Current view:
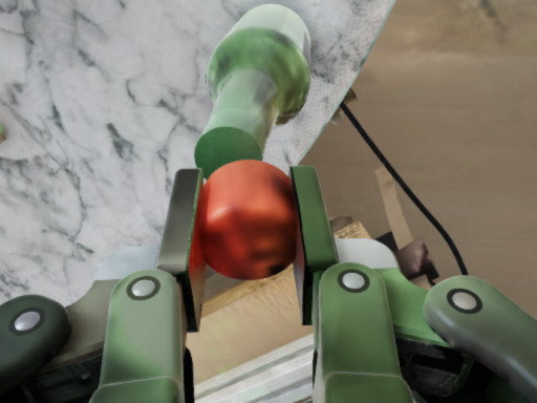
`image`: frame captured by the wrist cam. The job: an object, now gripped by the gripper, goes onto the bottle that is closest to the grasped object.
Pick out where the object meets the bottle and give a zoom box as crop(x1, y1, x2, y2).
crop(150, 90, 380, 320)
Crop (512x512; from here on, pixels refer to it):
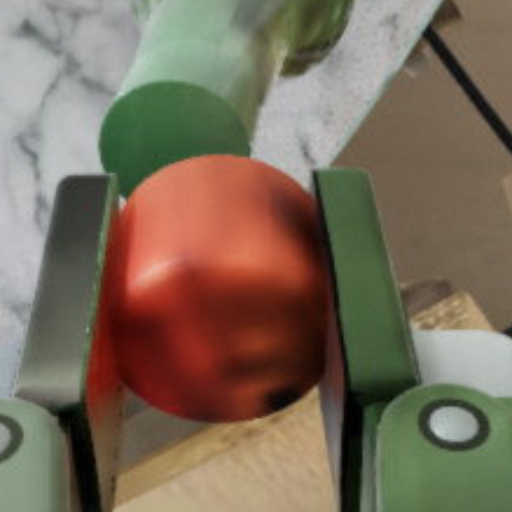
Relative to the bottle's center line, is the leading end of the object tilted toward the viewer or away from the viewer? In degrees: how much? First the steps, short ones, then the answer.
Leading end at (220, 241)
10 mm back along its center line: (222, 297)
If it were straight, that would be at (210, 285)
The difference has a component of 9.1 px away from the viewer
At about 7.69 px/mm, that's 9.1 / 7.69 = 1.2 mm
Its back end leans asin(1.2 / 10) = 7° that way, so its leading end points toward the viewer
So: toward, 7 degrees
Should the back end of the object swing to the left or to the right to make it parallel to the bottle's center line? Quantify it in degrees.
left, 10 degrees
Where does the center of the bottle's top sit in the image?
(173, 153)
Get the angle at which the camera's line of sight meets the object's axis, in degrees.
38 degrees
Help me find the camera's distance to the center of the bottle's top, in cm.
14.7 cm
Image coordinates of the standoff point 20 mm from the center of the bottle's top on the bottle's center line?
(148, 220)
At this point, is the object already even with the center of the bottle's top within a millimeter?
no
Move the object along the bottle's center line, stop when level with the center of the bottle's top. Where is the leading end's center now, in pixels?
(240, 160)
